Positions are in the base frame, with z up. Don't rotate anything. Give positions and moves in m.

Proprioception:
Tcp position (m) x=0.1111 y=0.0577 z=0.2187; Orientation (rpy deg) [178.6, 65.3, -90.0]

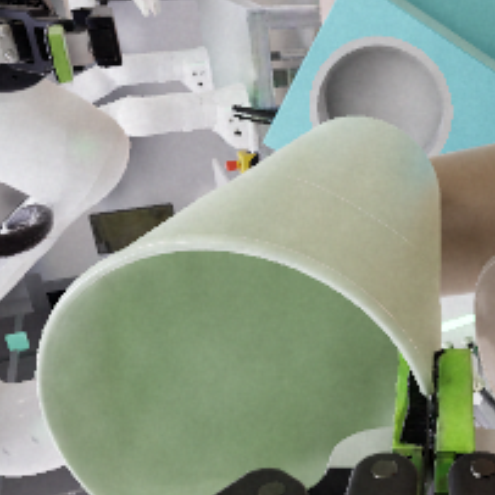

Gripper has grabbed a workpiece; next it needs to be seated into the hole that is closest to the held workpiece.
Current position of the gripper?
x=0.1111 y=0.0577 z=0.2187

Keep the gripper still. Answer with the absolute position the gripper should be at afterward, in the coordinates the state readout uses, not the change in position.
x=0.1111 y=0.0577 z=0.2187
